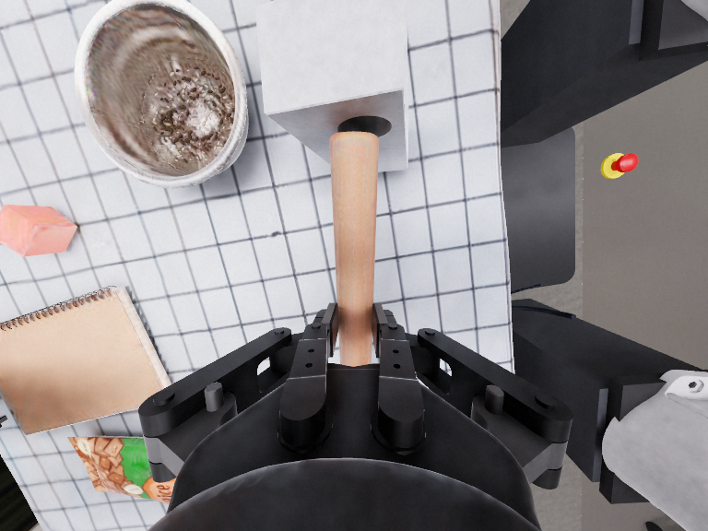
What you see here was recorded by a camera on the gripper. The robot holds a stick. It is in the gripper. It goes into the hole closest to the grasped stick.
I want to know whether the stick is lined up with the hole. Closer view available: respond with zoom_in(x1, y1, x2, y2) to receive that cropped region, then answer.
zoom_in(160, 60, 450, 350)
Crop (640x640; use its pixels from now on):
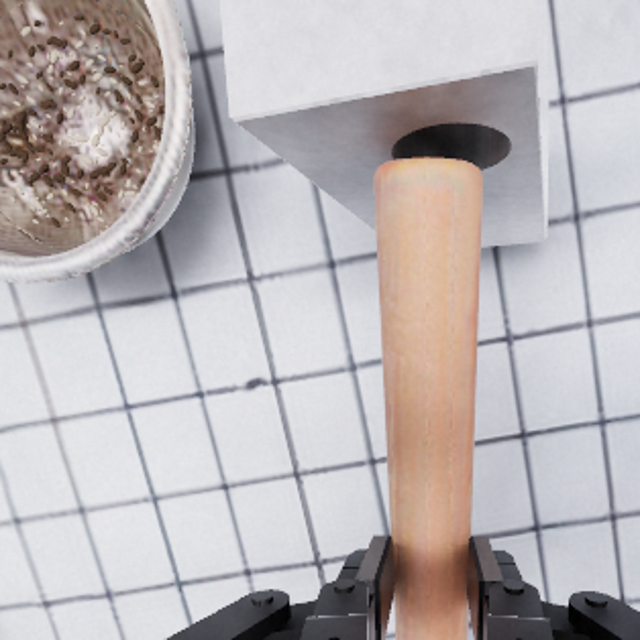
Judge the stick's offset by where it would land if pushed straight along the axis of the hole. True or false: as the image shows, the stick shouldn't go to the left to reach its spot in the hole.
True
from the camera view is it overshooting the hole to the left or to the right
to the left
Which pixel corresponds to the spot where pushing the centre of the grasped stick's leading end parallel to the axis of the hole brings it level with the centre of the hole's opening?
(427, 143)
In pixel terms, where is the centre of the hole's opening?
(450, 152)
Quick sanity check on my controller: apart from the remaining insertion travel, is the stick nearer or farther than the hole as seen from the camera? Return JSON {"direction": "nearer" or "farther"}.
{"direction": "nearer"}
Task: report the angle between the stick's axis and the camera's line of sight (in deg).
81°
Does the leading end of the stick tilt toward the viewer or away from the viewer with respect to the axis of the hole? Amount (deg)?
Toward, 13°
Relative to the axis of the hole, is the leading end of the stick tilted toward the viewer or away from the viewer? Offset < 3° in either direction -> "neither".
Toward
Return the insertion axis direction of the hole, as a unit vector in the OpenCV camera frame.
[-0.02, -0.98, -0.17]
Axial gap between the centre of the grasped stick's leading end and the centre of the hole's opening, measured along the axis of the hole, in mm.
4.5 mm
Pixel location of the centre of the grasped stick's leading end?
(427, 164)
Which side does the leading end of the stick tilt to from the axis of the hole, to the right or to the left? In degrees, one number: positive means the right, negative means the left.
+1
